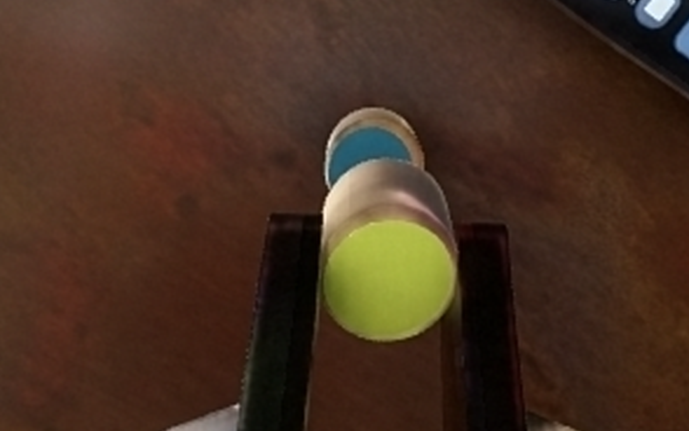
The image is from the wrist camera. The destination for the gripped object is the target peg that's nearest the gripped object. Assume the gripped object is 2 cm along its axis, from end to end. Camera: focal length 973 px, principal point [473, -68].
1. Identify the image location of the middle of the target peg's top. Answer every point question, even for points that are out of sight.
[375, 167]
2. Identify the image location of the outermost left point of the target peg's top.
[324, 169]
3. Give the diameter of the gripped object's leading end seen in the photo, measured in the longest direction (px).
126 px
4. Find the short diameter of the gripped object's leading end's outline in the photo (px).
118 px
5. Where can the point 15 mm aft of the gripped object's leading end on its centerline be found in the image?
[388, 261]
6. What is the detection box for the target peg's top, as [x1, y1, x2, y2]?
[325, 118, 424, 218]
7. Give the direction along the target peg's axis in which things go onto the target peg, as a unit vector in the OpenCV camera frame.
[-0.13, 0.08, 0.99]
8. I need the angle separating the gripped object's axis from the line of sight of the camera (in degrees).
23°
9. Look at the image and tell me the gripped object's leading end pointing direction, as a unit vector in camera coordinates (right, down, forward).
[-0.12, -0.11, 0.99]
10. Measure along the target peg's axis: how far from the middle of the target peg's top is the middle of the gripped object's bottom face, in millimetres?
Unclear when looking along the axis: roughly 20 to 40 mm. A side view would help.
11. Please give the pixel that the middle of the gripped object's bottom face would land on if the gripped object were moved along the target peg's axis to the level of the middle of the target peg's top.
[378, 177]
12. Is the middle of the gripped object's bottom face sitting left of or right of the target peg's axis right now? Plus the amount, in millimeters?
right, 0.6 mm
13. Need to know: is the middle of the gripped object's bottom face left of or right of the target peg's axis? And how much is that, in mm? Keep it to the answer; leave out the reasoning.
right, 0.6 mm
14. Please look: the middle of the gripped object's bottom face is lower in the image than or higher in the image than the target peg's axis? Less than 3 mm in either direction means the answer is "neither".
neither
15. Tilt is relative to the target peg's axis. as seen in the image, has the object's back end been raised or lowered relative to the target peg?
it's been lowered.
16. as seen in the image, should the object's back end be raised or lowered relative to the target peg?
it should be raised.
